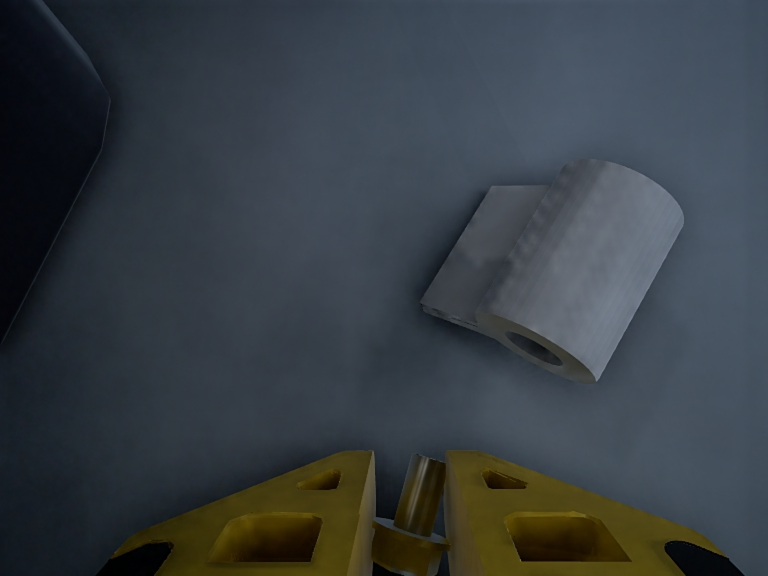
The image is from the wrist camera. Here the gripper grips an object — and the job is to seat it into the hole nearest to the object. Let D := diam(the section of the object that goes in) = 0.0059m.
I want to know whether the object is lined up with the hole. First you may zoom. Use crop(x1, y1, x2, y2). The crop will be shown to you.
crop(200, 136, 640, 576)
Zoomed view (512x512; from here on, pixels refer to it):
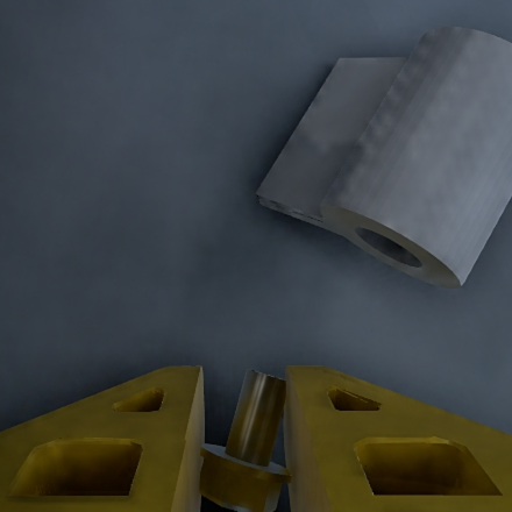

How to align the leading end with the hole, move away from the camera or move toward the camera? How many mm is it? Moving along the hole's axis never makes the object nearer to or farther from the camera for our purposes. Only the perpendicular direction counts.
Toward, 7 mm

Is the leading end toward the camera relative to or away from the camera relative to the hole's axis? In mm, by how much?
Away, 7 mm

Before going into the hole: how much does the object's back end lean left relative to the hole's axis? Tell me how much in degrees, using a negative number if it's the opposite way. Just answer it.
-16

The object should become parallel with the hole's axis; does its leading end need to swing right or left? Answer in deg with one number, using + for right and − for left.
16
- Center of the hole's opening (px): [387, 247]
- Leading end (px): [268, 375]
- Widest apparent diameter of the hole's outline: 77 px
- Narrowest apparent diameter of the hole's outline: 16 px
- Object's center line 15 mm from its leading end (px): [238, 490]
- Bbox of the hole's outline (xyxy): [354, 227, 421, 267]
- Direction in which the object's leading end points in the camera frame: [0.28, -0.93, 0.22]
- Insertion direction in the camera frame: [0.53, -0.83, 0.17]
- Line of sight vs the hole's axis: 78°
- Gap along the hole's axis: 22 mm
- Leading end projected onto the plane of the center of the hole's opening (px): [349, 238]
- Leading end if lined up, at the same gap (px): [301, 397]
